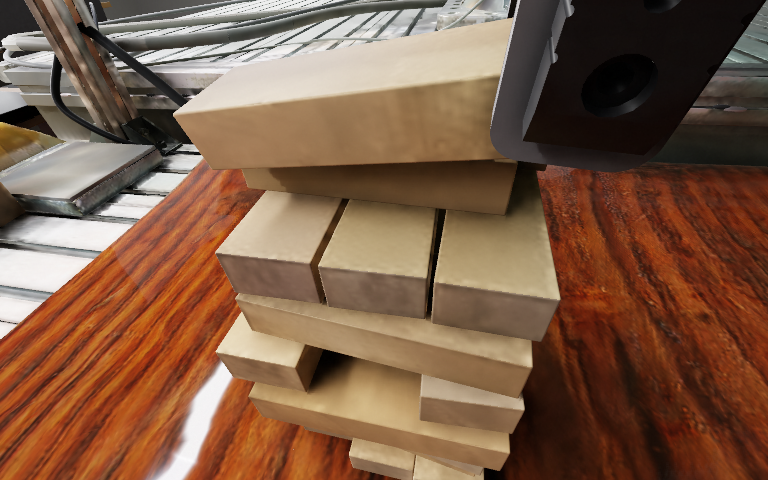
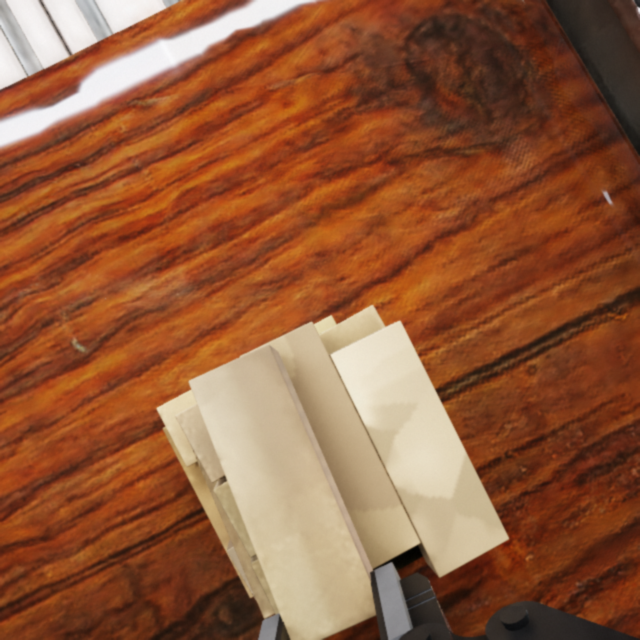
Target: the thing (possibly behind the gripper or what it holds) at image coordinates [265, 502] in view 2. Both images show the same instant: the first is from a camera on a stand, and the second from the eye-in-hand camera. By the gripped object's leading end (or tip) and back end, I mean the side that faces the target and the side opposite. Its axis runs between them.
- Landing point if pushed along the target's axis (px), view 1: (372,208)
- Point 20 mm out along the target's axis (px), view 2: (264,517)

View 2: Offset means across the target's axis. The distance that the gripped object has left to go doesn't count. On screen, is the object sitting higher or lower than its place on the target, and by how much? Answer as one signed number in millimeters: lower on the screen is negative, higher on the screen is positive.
+9 mm
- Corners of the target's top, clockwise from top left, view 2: (211,482), (285,448), (317,522), (243,557)

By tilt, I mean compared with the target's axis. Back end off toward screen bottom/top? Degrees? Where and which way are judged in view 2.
Toward screen top, 5°
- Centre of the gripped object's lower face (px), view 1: (366,133)
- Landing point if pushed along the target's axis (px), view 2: (287,473)
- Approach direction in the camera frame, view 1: [0.05, 0.76, 0.65]

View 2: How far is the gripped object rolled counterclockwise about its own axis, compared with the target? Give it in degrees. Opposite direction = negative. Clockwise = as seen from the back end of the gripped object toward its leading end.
0
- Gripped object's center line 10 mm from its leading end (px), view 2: (284,488)
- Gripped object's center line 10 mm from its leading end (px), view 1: (353,90)
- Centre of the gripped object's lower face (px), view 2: (289,485)
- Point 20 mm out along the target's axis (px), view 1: (375,161)
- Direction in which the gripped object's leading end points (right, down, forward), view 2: [0.10, 0.18, 0.98]

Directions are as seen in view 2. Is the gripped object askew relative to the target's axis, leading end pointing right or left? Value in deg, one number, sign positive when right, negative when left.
11
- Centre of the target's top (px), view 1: (380,235)

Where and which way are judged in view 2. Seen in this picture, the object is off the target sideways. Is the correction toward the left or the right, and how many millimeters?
Toward the left, 7 mm

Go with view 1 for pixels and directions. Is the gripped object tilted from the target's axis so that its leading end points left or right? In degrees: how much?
11 deg right

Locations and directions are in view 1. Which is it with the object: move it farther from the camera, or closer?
Move it closer to the camera, 11 mm.

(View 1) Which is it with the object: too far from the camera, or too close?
Too far from the camera, 11 mm.
